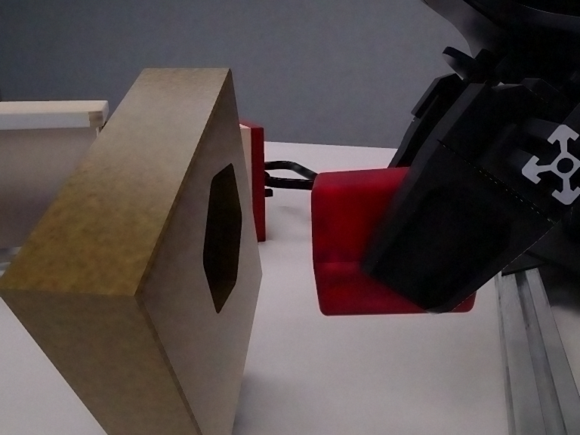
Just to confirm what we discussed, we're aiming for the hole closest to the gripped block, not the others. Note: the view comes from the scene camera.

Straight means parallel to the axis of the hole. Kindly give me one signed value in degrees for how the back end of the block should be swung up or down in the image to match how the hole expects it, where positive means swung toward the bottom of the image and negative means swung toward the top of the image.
+5°
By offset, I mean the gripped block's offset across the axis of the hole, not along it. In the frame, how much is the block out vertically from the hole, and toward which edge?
0.8 mm, toward the bottom edge
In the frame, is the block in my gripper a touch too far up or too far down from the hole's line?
down
